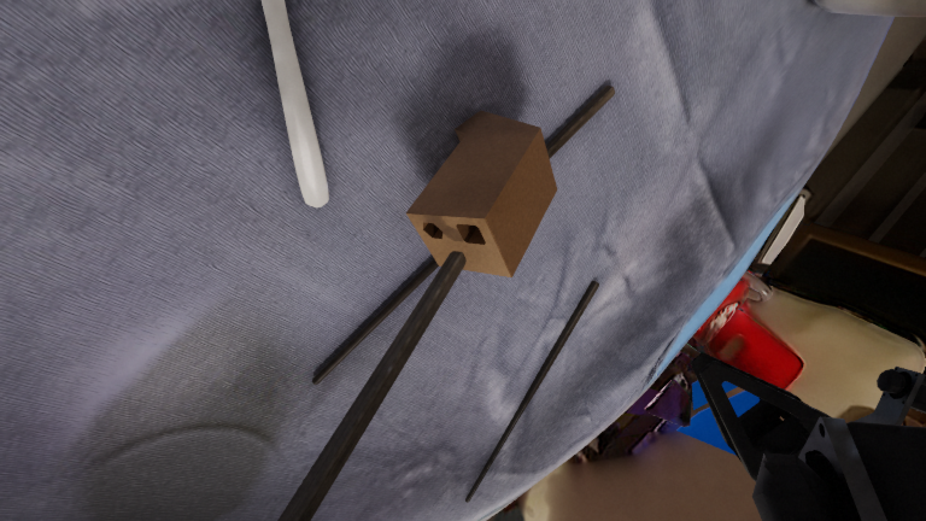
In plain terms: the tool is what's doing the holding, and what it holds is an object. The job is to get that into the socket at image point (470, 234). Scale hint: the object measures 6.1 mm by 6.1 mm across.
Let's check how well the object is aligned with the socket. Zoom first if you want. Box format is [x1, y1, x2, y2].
[380, 210, 510, 340]
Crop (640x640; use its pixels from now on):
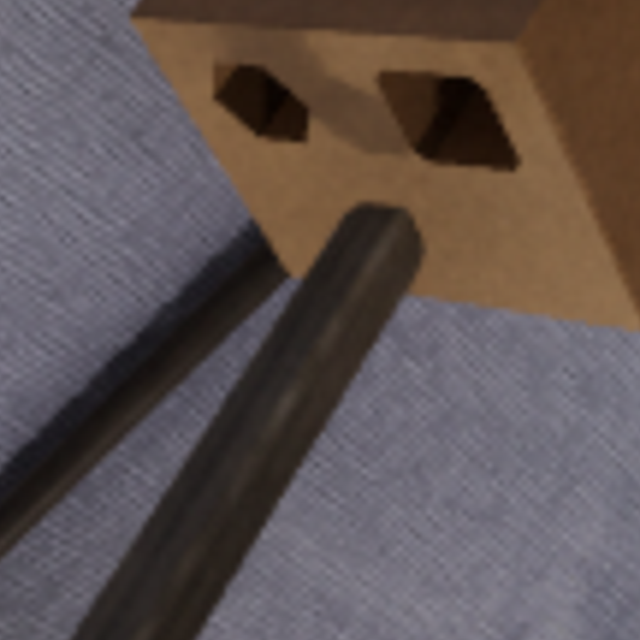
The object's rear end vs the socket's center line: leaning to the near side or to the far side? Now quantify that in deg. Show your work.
If it were straight, the object would be seen about 60° from end-on
It's seen about 53° from end-on
Its rear end leans 60 - 53 = 7° to the near side, so its leading end points to the far side
Answer: Near side, 7 deg
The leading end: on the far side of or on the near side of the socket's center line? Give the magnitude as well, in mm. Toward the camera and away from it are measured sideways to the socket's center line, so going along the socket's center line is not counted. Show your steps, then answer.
Leading end at [395, 221], socket at [448, 121]
Gap along the axis ≈ 6.4 mm
Pushed straight in, it lands at [429, 164]
Its miss has a component of 46.8 px to the far side
Scale that way ≈ 6.57 px/mm
Offset = 46.8 / 6.57 = 7.1 mm
Answer: Far side, 7.1 mm
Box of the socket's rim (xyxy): [368, 68, 526, 173]
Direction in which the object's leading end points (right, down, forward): [0.42, -0.69, 0.59]
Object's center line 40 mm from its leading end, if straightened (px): [141, 630]
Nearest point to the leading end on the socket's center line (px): [412, 178]
